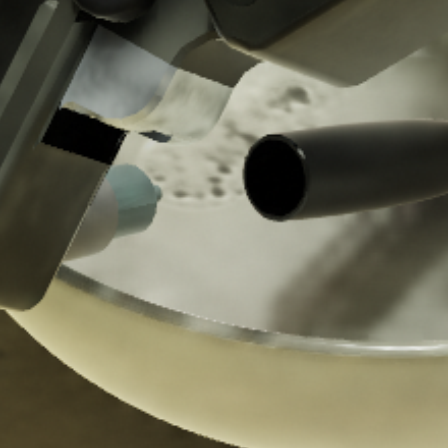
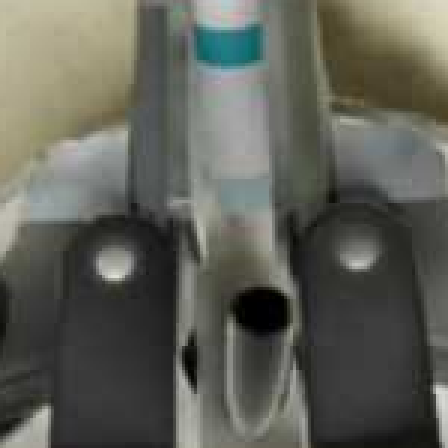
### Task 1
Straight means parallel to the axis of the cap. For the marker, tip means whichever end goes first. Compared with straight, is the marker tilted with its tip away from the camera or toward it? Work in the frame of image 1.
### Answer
It's tilted with its tip away from the camera.
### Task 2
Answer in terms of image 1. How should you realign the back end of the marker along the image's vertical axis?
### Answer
Tilt it up
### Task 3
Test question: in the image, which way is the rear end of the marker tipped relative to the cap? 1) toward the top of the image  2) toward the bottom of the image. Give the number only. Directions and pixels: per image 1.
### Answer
2
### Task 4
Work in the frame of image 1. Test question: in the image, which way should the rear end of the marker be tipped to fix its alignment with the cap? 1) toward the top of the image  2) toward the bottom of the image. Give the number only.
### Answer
1
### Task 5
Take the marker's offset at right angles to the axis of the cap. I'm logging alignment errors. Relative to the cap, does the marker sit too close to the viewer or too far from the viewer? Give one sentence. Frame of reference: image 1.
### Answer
It sits too close to the viewer.
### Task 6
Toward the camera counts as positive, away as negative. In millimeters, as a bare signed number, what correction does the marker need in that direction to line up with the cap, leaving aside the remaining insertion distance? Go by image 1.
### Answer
-5
